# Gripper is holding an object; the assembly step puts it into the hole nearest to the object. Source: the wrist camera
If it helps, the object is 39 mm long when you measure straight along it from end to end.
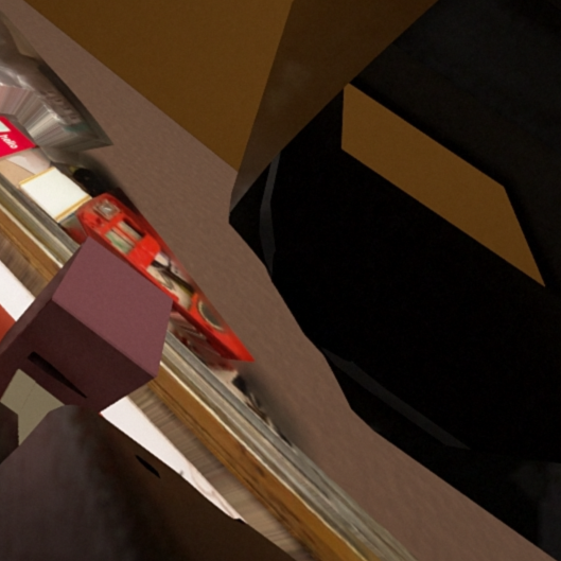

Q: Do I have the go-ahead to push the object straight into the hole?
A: No. Move the object 2.2 mm right and 6.9 mm to the far side. Then push it straight in.
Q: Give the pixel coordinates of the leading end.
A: (43, 389)
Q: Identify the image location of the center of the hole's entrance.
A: (58, 376)
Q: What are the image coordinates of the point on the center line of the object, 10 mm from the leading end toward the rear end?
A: (30, 417)
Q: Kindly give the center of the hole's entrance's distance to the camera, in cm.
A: 14.0 cm
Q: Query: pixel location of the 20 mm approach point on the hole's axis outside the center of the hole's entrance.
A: (34, 428)
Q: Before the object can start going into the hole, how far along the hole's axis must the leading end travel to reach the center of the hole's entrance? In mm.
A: 11.7 mm
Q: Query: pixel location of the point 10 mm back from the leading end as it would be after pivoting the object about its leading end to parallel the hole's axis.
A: (30, 417)
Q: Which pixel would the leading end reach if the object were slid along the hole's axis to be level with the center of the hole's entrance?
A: (57, 360)
